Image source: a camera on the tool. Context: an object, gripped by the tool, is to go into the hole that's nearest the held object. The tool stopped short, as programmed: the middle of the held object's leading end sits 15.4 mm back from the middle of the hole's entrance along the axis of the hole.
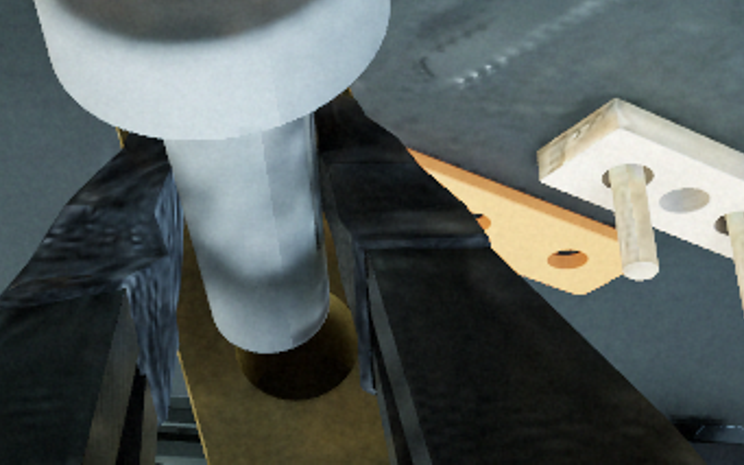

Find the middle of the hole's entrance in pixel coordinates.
(296, 341)

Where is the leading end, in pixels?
(271, 304)

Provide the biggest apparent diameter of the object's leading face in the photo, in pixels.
119 px

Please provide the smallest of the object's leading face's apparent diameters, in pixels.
97 px

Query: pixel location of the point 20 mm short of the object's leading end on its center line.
(250, 192)

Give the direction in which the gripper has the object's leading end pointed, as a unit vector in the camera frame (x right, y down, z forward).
[0.12, 0.73, 0.67]

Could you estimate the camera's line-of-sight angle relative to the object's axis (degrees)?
36°

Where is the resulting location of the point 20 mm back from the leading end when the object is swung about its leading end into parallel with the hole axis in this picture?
(253, 216)

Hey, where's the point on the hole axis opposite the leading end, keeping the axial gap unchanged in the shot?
(286, 283)

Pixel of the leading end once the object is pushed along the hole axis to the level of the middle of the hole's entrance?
(282, 360)

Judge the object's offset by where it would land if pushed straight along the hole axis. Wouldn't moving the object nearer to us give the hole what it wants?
No

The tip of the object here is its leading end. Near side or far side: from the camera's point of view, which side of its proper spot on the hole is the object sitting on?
Near side

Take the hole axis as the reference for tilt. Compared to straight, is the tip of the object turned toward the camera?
Yes
